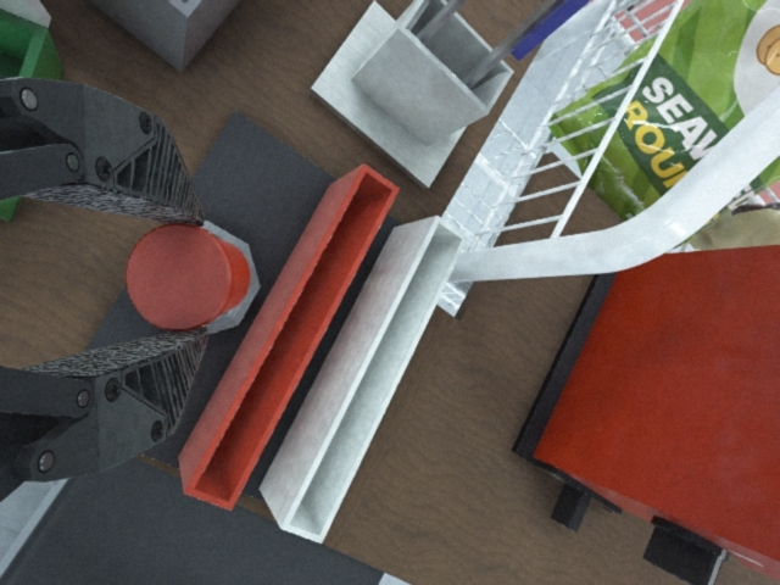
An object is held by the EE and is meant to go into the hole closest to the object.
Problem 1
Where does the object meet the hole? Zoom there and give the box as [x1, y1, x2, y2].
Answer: [130, 160, 310, 340]
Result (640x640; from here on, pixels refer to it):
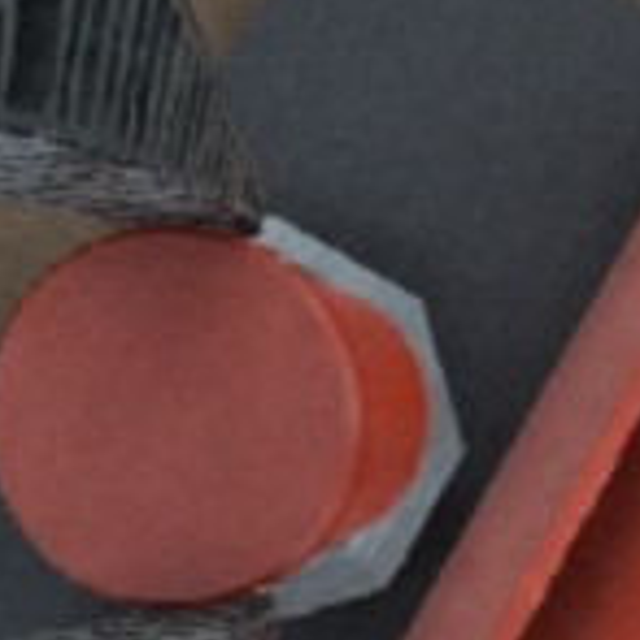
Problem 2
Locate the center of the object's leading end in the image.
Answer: [300, 414]
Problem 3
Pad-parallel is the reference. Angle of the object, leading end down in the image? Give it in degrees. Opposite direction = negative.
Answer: 0
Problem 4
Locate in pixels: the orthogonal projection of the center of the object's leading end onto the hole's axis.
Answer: [273, 417]
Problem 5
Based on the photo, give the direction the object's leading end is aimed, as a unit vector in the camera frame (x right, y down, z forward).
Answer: [0.07, -0.04, 1.00]
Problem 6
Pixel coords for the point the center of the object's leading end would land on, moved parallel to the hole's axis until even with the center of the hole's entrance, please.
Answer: [273, 422]
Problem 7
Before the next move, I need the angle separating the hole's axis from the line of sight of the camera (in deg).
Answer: 5°
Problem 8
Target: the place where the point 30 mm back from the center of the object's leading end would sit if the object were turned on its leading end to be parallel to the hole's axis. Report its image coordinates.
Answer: [330, 406]
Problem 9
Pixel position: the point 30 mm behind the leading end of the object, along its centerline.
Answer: [184, 417]
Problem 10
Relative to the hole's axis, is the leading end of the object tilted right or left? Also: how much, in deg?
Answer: Right, 28°
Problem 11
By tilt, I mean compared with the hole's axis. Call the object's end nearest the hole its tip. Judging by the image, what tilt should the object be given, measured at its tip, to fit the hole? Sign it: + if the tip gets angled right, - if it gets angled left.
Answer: -28°
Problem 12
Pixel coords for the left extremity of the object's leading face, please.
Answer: [170, 412]
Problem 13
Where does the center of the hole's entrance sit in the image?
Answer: [250, 424]
